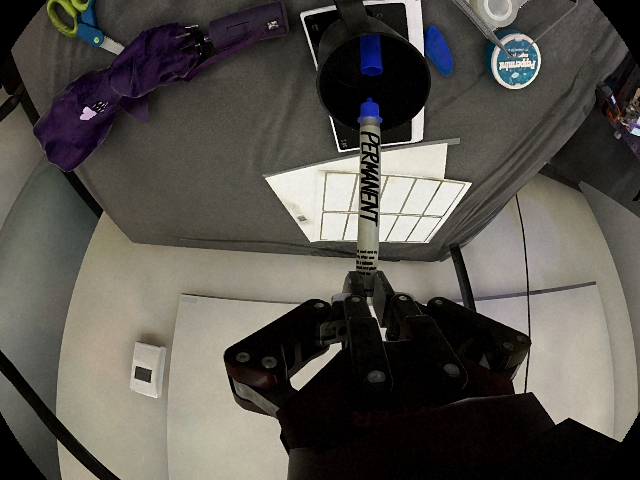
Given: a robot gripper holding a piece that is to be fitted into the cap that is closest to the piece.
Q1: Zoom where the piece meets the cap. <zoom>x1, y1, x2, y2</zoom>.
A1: <zoom>300, 40, 420, 160</zoom>
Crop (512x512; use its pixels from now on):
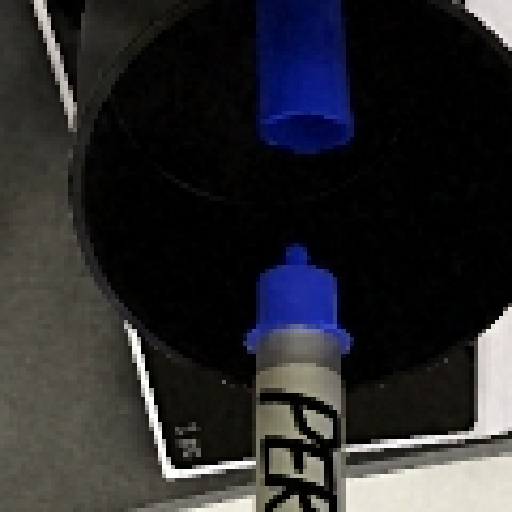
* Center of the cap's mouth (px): (305, 132)
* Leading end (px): (296, 245)
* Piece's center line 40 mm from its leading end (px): (299, 453)
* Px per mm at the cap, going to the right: 5.3
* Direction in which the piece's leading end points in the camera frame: [0.04, -1.00, -0.04]
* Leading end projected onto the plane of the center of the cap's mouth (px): (291, 108)
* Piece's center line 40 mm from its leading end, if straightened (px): (298, 463)
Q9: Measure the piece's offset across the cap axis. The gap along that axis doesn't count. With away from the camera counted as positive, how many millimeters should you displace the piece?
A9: 10.1 mm
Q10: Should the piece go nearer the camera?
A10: No
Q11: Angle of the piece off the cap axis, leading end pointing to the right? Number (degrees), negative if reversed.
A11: 0
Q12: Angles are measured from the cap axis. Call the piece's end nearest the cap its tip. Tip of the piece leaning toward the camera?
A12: No
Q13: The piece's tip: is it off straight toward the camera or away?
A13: Away, by 10°.
